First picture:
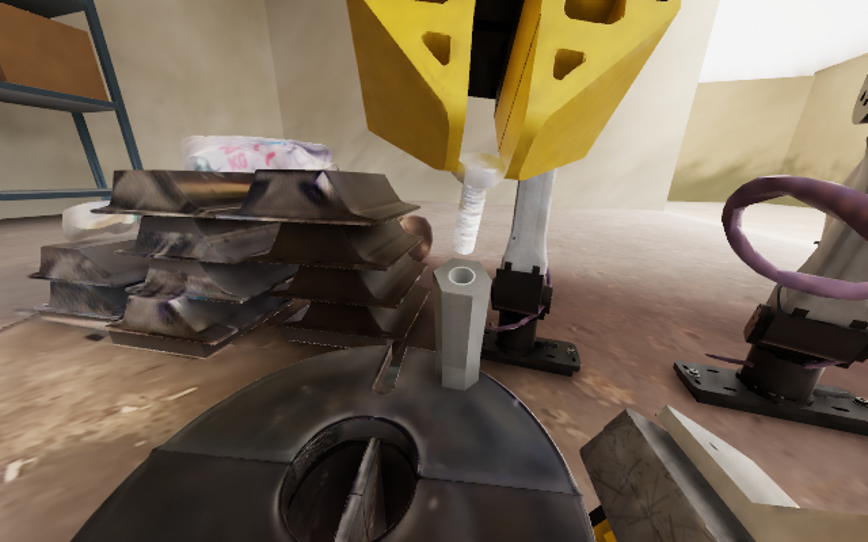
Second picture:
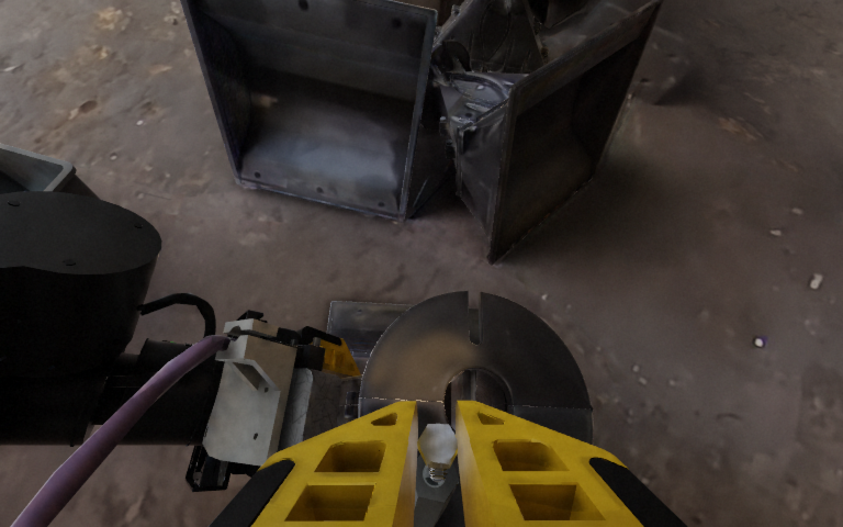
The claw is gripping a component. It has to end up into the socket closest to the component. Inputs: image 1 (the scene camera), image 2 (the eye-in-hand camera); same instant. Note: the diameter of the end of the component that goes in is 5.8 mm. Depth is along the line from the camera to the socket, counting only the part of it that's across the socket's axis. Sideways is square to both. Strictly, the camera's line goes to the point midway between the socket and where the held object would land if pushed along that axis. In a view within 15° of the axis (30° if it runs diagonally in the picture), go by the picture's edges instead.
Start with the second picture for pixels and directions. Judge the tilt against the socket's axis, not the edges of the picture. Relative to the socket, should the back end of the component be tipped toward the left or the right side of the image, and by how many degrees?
Toward the right side, 6 degrees
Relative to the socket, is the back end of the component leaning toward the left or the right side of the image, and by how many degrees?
Toward the left side, 6 degrees
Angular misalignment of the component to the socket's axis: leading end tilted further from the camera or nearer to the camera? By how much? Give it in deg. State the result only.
Further, 3°
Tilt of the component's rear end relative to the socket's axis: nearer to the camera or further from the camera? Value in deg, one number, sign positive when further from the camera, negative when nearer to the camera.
-3
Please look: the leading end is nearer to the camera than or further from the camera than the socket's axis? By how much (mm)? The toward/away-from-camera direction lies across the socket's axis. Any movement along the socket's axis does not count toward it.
Nearer, 2 mm
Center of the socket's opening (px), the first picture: [461, 275]
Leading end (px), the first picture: [462, 248]
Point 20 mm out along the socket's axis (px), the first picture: [465, 214]
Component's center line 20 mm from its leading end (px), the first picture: [476, 178]
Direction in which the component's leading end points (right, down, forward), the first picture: [-0.09, 0.74, 0.67]
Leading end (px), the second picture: [438, 472]
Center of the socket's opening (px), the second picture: [434, 474]
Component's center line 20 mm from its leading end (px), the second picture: [438, 448]
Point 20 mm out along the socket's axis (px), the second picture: [442, 451]
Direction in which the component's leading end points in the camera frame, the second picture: [0.03, 0.74, 0.67]
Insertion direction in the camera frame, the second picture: [-0.09, 0.75, 0.66]
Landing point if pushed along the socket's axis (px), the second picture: [434, 480]
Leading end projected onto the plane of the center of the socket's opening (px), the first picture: [461, 271]
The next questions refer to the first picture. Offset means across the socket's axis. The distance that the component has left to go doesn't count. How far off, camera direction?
2 mm too far from the camera.
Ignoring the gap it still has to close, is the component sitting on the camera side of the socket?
No
